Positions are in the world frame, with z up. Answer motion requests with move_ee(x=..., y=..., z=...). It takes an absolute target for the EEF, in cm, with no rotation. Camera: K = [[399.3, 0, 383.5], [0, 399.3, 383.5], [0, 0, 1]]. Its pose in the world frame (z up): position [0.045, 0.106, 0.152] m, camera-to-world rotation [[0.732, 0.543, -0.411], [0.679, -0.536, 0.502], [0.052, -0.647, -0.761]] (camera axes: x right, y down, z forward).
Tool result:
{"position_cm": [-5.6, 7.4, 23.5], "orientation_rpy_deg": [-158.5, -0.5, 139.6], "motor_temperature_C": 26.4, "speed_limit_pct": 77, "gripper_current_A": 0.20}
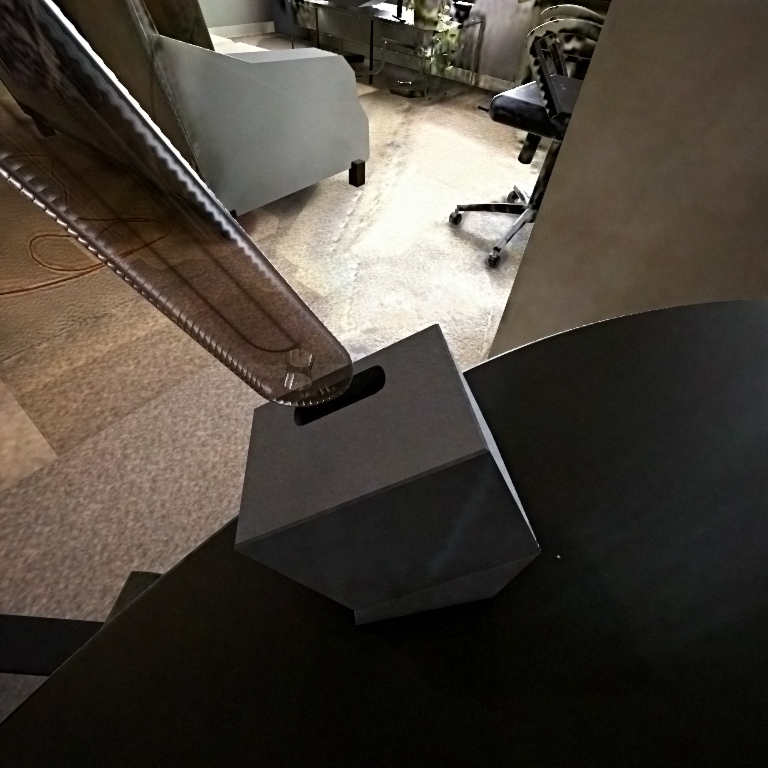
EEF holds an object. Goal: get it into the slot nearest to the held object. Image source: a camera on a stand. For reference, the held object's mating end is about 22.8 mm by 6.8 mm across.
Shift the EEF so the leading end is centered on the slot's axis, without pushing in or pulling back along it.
move_ee(x=-5.6, y=7.6, z=23.6)
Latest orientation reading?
[-158.5, -0.5, 139.6]
